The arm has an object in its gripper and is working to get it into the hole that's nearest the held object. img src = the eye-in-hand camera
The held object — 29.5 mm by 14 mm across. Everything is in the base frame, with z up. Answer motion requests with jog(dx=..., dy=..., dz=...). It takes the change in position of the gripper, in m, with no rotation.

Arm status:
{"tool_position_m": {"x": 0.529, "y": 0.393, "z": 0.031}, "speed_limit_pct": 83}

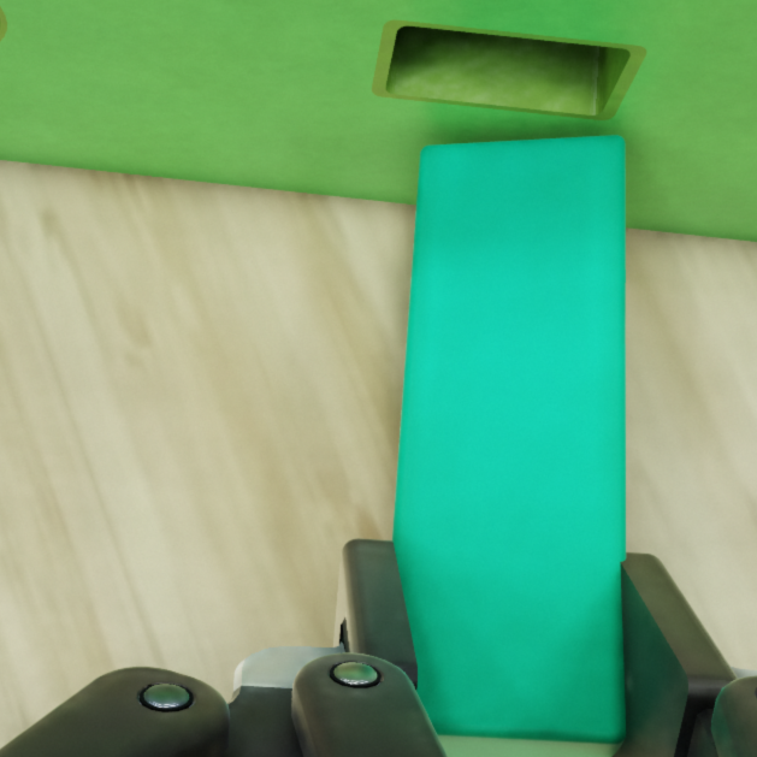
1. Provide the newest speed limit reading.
83%
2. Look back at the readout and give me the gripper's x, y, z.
{"x": 0.529, "y": 0.393, "z": 0.031}
